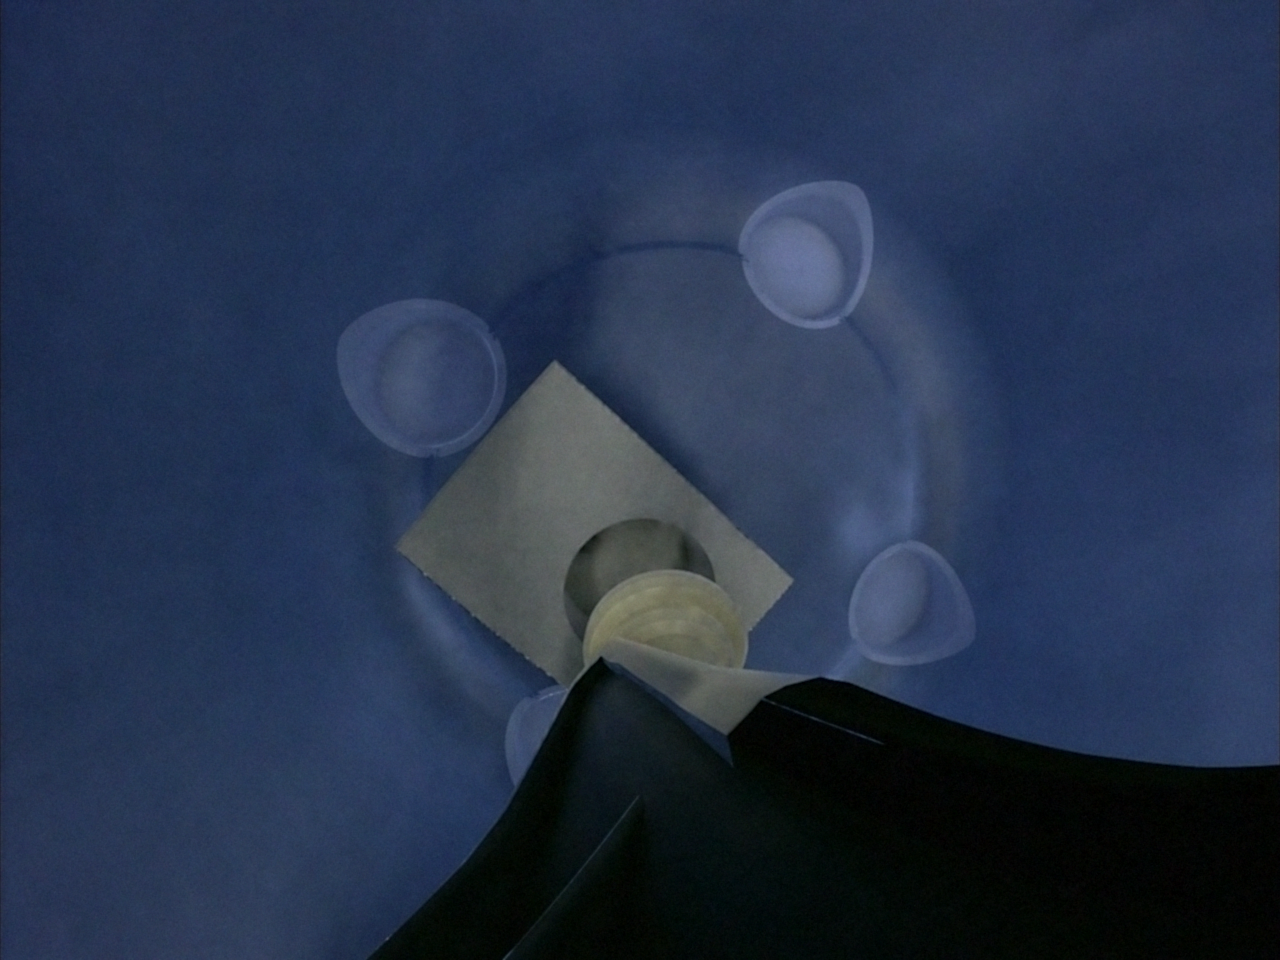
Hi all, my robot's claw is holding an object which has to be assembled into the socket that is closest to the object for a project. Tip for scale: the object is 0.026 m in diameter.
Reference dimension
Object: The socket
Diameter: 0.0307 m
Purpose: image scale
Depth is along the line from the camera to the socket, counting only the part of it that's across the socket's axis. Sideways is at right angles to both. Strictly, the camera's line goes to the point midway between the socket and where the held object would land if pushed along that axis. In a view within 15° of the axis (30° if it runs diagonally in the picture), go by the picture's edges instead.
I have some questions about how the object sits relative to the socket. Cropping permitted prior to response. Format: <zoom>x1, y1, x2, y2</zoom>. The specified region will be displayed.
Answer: <zoom>470, 480, 790, 800</zoom>
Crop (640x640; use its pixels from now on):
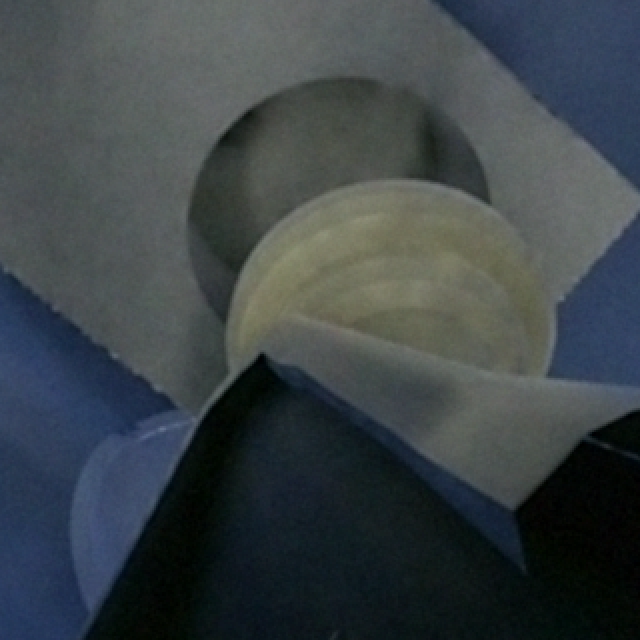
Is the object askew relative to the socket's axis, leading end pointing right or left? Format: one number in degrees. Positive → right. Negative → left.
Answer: 8
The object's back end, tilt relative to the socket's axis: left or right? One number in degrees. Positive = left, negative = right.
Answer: 8
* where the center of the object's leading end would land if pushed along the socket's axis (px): [347, 244]
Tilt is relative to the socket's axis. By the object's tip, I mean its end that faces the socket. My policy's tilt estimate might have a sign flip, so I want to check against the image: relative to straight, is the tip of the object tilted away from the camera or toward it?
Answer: The tip is tilted toward the camera.
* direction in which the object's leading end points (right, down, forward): [-0.05, -0.22, 0.97]
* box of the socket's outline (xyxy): [187, 77, 492, 370]
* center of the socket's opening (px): [342, 229]
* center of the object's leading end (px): [389, 323]
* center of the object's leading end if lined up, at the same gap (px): [383, 304]
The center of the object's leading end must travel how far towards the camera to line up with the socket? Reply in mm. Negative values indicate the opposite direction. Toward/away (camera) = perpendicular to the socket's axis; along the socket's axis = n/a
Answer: 2
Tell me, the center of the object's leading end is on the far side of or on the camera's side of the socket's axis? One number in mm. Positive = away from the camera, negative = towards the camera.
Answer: 2
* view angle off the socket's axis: 19°
